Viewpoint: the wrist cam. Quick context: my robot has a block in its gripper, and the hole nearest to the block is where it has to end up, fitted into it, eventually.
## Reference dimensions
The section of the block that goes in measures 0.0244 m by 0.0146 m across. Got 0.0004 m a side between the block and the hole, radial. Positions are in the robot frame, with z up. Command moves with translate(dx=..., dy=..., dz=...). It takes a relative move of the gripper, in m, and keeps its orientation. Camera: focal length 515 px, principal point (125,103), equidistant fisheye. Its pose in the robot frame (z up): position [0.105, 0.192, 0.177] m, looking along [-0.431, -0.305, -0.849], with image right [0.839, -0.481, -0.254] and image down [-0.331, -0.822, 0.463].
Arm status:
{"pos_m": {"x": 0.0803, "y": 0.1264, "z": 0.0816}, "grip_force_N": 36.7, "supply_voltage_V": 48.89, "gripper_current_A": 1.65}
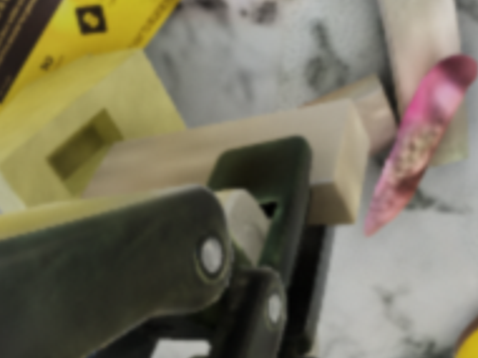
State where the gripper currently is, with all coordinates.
{"x": 0.0803, "y": 0.1264, "z": 0.0816}
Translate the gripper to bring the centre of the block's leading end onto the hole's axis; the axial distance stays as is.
translate(dx=0.0016, dy=0.0109, dz=-0.0023)
